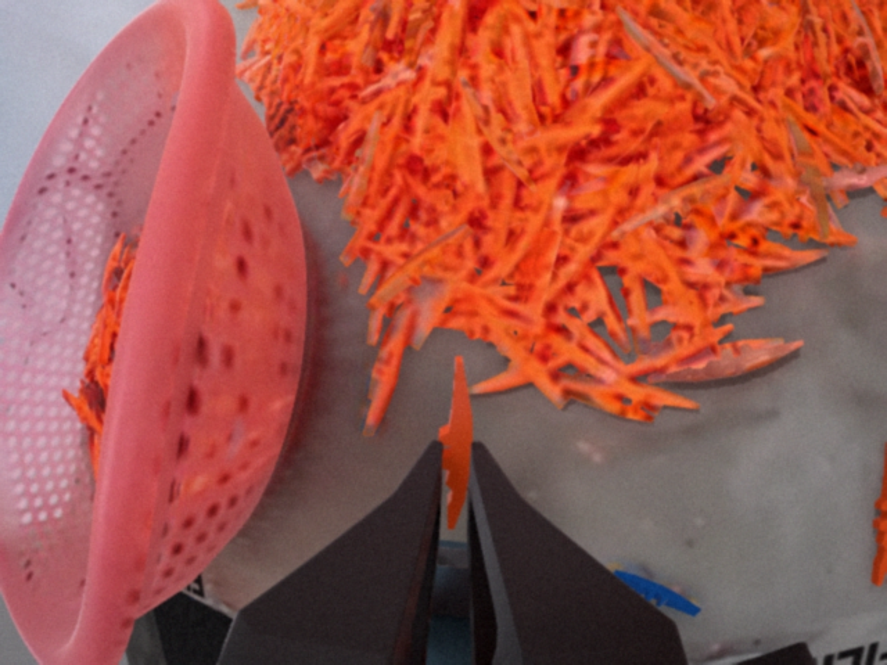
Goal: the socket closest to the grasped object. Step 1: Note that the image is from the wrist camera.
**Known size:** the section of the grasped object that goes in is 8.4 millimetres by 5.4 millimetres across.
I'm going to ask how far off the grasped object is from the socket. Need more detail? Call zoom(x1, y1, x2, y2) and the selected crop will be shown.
zoom(360, 390, 550, 580)
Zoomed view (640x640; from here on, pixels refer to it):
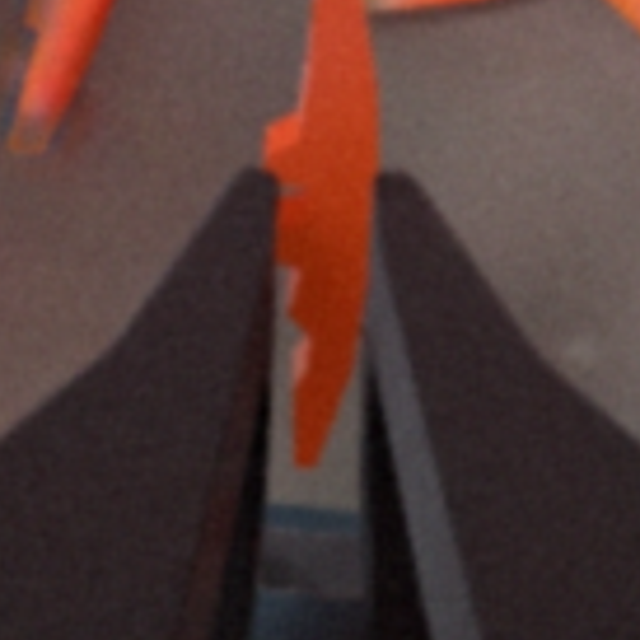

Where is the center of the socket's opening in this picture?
(323,563)

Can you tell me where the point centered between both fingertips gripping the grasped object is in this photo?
(322,229)

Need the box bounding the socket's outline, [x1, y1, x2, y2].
[259, 529, 386, 599]

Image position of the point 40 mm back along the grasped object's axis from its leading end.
(338,0)

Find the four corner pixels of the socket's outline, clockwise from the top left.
(263,529), (384,541), (386,599), (259,586)

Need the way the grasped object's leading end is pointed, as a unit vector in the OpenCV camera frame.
[-0.05, 0.98, 0.22]

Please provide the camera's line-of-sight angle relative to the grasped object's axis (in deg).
53.3°

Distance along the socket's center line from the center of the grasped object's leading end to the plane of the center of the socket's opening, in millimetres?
12.6 mm

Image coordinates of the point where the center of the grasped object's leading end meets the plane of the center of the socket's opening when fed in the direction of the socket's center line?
(287,560)

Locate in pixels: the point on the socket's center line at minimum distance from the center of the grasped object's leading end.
(344,453)

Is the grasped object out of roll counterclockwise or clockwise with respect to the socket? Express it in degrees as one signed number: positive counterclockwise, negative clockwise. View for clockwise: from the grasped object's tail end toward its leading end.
1.0

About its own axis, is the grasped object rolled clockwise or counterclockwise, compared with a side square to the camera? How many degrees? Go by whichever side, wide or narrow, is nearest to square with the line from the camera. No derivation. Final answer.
Counterclockwise, 2.5°

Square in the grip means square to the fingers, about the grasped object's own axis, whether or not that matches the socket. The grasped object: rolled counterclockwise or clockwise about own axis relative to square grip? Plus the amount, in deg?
Counterclockwise, 0.8°

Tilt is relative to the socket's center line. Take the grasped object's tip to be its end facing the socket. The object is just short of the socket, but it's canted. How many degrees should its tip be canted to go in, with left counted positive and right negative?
+4.2°

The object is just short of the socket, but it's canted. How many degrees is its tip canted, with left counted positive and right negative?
-4.2°
